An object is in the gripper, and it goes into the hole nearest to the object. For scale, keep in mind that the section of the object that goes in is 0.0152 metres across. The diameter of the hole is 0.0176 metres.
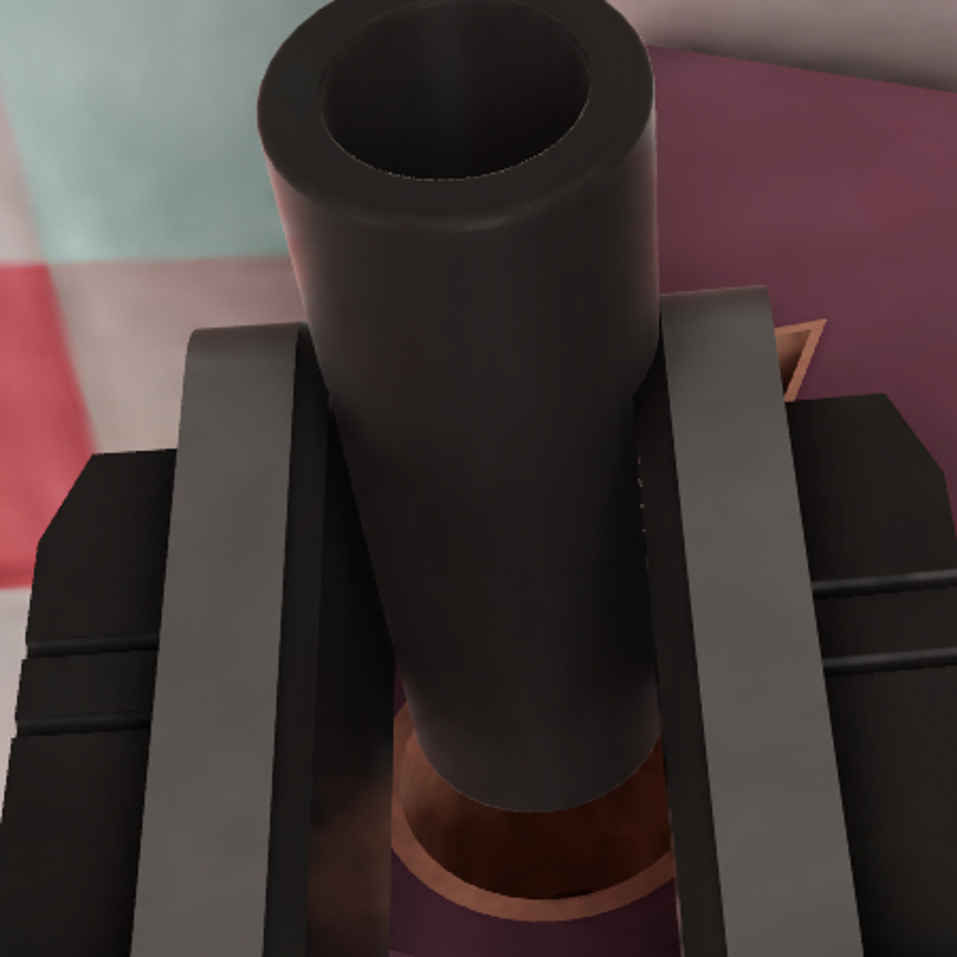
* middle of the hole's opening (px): (553, 768)
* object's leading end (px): (540, 713)
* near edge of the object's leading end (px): (556, 819)
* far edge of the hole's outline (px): (535, 649)
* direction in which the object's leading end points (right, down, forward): [0.05, 0.62, 0.79]
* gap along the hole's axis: 5 mm
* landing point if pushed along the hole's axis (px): (549, 770)
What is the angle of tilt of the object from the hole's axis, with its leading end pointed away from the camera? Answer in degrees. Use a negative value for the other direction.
+3
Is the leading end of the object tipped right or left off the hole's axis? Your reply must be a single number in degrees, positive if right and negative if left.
-1
